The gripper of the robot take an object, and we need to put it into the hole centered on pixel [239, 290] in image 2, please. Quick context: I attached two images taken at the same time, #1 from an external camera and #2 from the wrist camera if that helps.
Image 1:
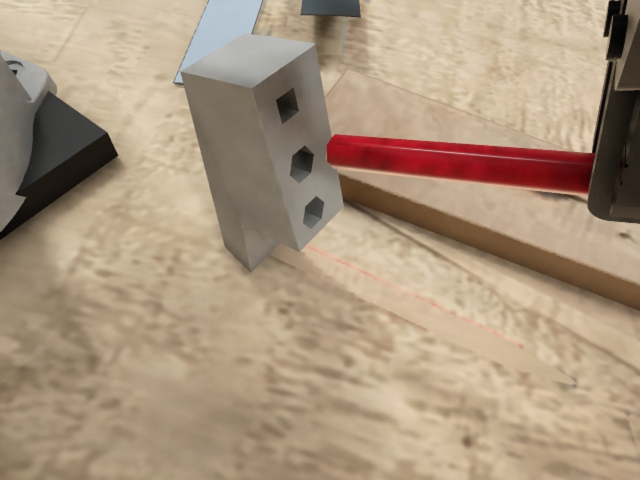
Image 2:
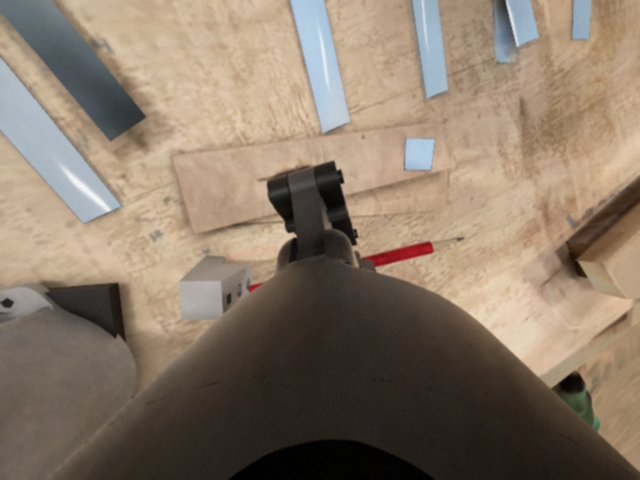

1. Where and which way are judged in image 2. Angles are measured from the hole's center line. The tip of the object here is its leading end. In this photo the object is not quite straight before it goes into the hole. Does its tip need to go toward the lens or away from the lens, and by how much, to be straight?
Toward the lens, 5°
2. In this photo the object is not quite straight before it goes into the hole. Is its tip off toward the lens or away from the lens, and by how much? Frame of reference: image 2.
Away from the lens, 5°
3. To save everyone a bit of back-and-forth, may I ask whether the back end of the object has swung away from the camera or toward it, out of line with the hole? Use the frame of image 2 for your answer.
Toward
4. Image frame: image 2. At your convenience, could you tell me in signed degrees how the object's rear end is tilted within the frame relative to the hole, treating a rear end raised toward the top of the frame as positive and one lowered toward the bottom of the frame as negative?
+13°
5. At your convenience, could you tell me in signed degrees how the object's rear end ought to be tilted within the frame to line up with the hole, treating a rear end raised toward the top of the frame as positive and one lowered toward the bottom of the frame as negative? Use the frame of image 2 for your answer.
-13°
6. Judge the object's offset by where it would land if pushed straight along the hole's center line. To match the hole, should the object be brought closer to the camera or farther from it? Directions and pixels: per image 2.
Farther
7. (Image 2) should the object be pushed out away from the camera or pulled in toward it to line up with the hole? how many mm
pushed out away from the camera, 7.6 mm
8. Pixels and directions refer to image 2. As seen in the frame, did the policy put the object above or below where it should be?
Below
